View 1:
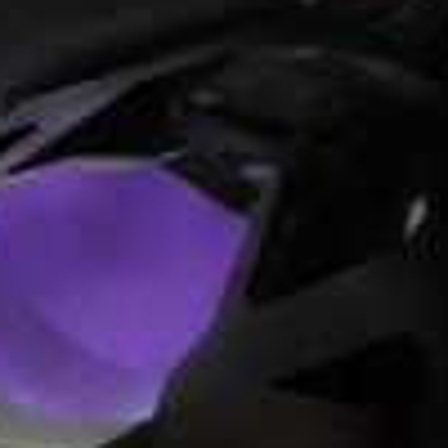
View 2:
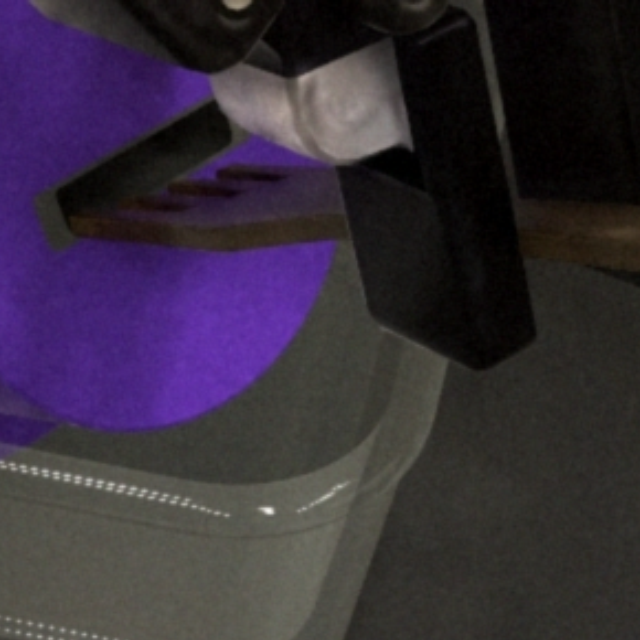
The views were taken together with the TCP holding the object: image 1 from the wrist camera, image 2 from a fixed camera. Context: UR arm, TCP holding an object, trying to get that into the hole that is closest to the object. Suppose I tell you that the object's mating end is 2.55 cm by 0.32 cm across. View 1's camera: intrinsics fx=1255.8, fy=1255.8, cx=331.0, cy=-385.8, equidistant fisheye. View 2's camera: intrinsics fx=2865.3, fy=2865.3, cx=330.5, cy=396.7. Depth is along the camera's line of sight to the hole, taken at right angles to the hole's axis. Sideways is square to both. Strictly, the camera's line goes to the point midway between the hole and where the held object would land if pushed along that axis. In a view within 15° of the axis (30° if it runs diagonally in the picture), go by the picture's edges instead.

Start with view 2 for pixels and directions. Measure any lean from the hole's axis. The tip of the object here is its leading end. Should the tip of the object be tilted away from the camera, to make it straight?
No
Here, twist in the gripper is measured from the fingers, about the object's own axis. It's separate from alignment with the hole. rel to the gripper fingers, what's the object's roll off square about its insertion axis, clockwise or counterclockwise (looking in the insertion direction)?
clockwise
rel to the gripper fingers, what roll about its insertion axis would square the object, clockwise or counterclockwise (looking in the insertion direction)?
counterclockwise
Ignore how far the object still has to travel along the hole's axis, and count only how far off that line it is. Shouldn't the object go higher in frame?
Yes
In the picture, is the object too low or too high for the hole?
It's too low in the picture.
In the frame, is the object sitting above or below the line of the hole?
Below
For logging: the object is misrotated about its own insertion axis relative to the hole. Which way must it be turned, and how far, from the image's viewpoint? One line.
counterclockwise 10 degrees
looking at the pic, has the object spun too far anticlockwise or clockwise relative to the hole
clockwise
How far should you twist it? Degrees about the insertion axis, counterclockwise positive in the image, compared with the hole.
+10
